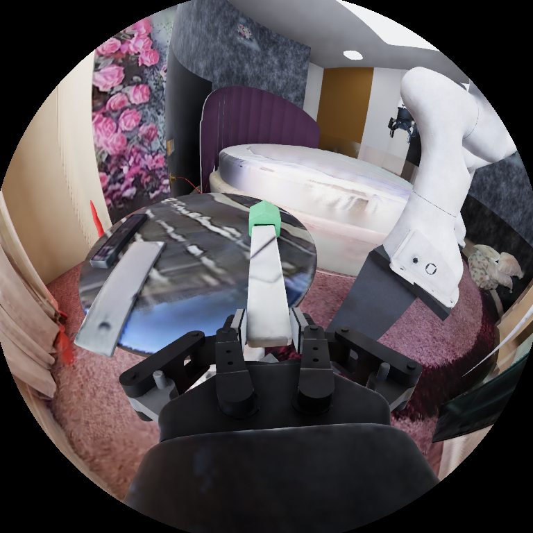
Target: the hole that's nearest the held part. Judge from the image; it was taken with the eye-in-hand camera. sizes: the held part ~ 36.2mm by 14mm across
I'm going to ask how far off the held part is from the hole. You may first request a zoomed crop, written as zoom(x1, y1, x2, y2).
zoom(210, 200, 310, 300)
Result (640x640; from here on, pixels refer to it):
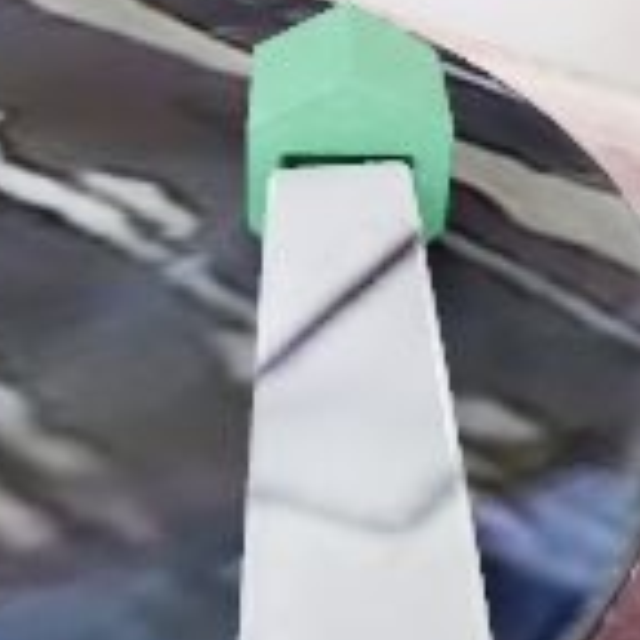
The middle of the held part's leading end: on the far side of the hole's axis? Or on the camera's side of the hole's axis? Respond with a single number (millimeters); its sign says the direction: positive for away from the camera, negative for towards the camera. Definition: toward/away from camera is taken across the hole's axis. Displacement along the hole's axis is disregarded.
0
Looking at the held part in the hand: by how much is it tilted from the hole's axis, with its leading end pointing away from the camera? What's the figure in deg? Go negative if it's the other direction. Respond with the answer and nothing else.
6
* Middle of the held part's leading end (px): (340, 186)
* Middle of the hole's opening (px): (349, 179)
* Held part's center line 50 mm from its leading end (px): (345, 277)
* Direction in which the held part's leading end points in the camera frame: [-0.04, -0.58, 0.82]
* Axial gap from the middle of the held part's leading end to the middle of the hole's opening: 4 mm
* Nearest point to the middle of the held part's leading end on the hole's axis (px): (349, 186)
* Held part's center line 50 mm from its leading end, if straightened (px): (345, 297)
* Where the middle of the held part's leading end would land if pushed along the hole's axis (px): (339, 179)
